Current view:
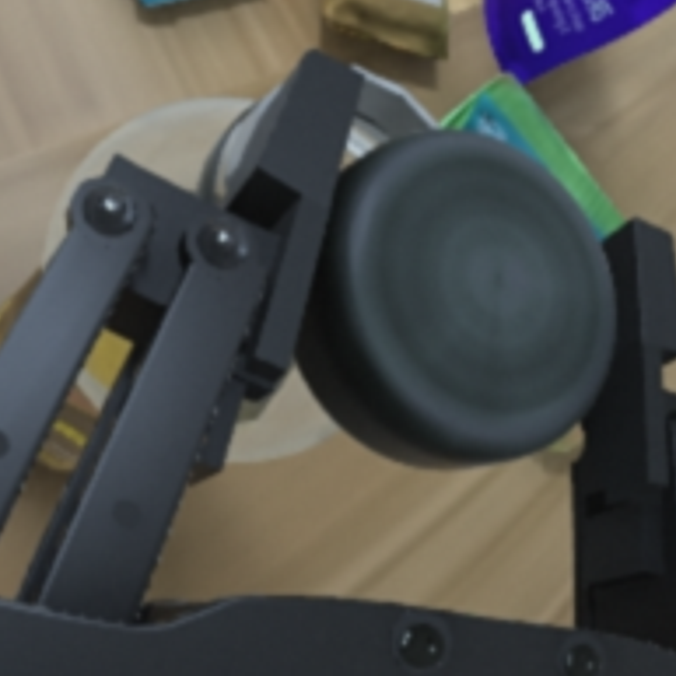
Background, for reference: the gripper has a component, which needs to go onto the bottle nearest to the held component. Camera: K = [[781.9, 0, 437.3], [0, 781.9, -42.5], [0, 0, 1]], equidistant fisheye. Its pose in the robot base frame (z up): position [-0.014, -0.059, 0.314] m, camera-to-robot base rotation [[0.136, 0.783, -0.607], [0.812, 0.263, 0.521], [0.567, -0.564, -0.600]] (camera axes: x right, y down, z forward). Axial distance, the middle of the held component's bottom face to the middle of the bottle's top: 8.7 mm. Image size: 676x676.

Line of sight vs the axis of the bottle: 39°

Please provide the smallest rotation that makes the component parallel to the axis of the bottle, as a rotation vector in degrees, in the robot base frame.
[-2, -1, 0]

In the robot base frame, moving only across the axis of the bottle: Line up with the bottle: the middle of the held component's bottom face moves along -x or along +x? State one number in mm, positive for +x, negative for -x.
-21
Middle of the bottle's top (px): (365, 174)

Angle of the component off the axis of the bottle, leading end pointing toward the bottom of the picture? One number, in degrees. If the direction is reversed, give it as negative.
0

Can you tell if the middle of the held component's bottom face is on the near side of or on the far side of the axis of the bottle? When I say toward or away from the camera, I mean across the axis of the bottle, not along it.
Near side
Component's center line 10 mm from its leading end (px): (483, 287)
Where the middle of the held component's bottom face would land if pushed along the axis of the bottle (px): (398, 322)
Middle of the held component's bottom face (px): (435, 307)

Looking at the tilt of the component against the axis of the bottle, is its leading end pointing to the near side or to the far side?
Far side
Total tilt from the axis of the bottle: 2°
